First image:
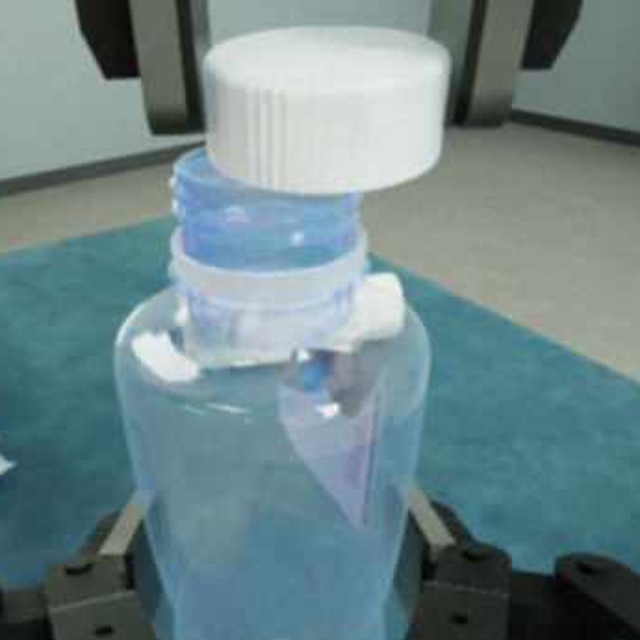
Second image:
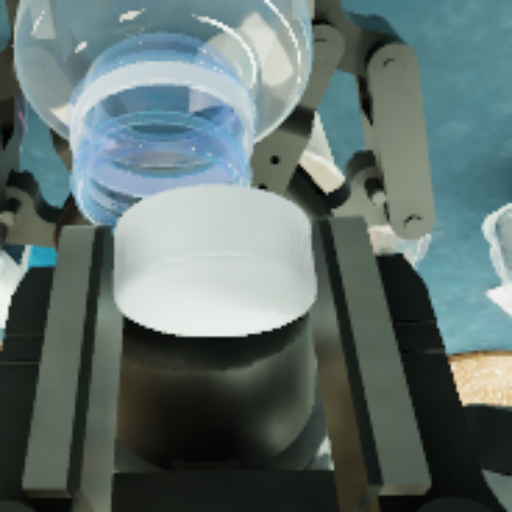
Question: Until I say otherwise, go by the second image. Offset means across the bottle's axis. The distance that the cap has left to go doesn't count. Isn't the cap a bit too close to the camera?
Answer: No
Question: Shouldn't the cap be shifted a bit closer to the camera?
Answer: Yes
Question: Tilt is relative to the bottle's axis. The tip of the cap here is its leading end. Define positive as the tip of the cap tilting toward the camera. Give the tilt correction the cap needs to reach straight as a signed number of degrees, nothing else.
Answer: -5
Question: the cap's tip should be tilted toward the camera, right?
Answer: no
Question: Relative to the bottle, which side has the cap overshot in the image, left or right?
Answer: Right
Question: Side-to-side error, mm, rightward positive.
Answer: 8.1 mm
